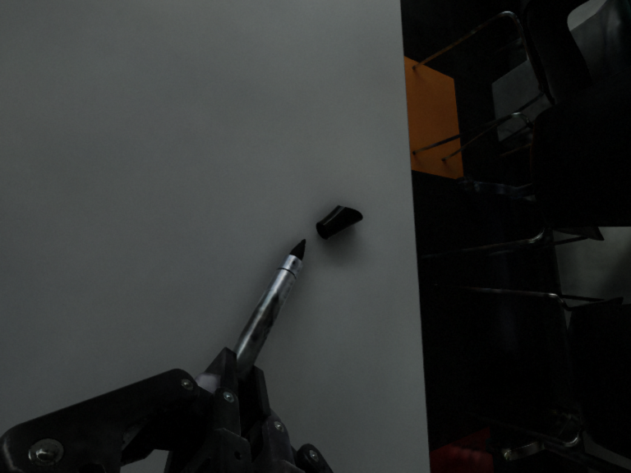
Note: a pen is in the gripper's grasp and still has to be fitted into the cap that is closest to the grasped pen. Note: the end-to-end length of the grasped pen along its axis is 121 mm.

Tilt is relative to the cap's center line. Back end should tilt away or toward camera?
away
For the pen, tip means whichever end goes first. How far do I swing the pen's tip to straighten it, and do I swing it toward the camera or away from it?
17°, toward the camera
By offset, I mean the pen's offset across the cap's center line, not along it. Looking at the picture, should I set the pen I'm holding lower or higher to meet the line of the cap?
lower
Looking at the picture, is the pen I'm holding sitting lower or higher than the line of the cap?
higher
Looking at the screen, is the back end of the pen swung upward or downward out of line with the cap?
downward
